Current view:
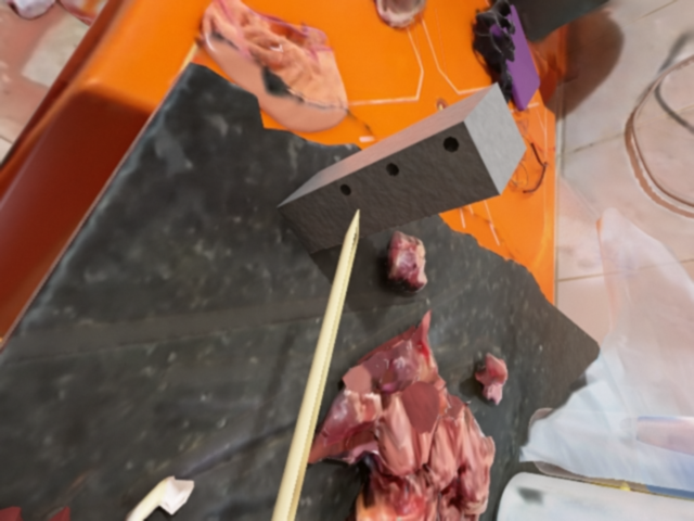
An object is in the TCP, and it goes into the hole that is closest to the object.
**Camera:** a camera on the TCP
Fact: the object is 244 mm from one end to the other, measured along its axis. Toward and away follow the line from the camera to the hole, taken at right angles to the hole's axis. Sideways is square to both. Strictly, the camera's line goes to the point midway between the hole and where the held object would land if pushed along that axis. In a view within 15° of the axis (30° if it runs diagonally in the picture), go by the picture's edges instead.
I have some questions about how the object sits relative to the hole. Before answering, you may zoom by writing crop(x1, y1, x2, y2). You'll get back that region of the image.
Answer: crop(290, 80, 440, 230)
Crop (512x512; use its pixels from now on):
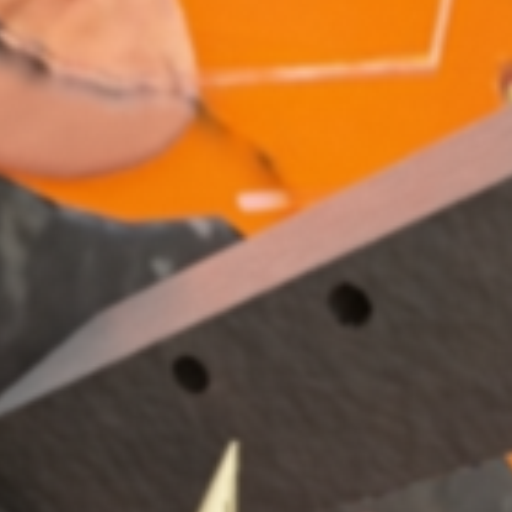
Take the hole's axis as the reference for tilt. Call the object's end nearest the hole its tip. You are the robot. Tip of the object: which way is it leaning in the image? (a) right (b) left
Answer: b
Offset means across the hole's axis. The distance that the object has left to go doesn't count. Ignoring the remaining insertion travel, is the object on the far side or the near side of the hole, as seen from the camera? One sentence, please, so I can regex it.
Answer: It is on the far side.
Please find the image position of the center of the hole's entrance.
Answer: x=349, y=305
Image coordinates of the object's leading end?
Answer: x=234, y=443
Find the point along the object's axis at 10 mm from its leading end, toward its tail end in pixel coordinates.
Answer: x=219, y=502
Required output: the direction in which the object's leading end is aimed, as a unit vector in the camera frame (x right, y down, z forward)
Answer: [0.17, -0.71, 0.68]
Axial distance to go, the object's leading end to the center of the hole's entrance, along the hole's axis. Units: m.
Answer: 0.029 m
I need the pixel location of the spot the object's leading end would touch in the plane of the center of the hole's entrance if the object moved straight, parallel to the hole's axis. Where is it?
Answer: x=345, y=325
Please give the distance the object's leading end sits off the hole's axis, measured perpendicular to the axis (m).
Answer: 0.003
